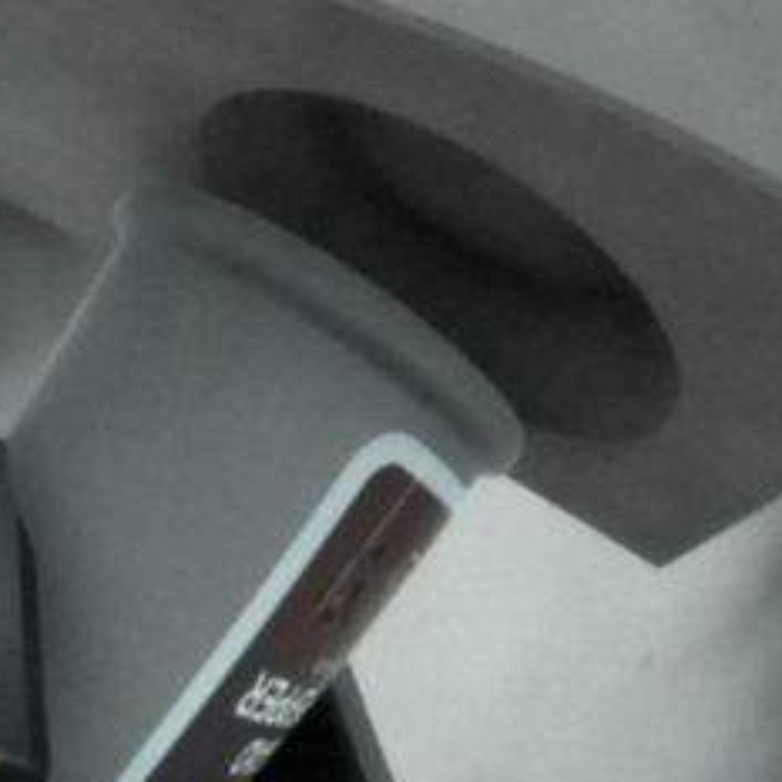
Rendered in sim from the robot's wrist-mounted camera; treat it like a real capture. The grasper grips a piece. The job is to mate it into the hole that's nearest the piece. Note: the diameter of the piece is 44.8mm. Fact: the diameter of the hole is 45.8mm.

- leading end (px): (328, 316)
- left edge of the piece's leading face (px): (138, 193)
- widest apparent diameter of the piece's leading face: 470 px
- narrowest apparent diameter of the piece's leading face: 94 px
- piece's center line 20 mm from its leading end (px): (210, 489)
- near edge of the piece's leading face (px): (350, 260)
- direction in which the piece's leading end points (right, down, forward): [0.57, -0.82, -0.02]
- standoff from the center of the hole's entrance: 0.32 cm
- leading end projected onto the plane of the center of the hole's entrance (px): (345, 290)
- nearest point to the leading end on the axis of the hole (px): (407, 316)

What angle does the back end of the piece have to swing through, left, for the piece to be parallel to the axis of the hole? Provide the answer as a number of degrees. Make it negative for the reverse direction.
-1

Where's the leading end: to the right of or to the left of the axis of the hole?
left

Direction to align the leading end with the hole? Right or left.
right

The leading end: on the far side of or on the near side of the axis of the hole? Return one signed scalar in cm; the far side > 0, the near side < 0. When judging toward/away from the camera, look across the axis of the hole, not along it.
1.27

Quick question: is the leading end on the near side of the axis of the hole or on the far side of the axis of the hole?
far side

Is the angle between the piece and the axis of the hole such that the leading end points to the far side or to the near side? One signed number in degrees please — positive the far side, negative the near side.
-6

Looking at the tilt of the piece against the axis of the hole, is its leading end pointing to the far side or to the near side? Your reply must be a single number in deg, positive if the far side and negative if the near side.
-6
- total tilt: 6°
